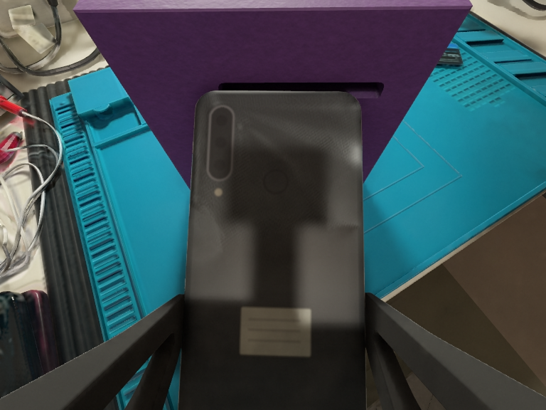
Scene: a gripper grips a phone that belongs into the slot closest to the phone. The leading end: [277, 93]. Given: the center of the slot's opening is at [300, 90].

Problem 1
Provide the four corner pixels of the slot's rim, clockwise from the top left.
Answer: [216, 82], [386, 82], [379, 98], [220, 98]
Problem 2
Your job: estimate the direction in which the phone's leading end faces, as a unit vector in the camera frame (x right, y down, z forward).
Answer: [0.02, -0.99, 0.11]
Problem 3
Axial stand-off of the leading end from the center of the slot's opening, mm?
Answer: 1.6 mm
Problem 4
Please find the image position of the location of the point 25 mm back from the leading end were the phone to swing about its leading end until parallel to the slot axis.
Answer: [277, 135]
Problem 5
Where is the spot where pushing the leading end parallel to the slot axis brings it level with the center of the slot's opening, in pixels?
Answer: [277, 90]
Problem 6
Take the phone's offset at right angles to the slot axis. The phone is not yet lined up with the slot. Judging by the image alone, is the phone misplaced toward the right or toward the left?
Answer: Toward the left
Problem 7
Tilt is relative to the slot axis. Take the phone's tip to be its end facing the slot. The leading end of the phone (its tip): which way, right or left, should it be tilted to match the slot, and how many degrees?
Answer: Left, 2°
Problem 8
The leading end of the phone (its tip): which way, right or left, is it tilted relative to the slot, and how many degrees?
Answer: Right, 2°
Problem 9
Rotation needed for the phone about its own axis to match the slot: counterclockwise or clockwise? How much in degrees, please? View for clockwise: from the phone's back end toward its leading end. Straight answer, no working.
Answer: 0 deg
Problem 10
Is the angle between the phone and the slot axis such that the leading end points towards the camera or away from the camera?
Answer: towards
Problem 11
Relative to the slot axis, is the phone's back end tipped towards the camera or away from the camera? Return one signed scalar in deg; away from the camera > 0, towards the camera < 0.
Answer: 20
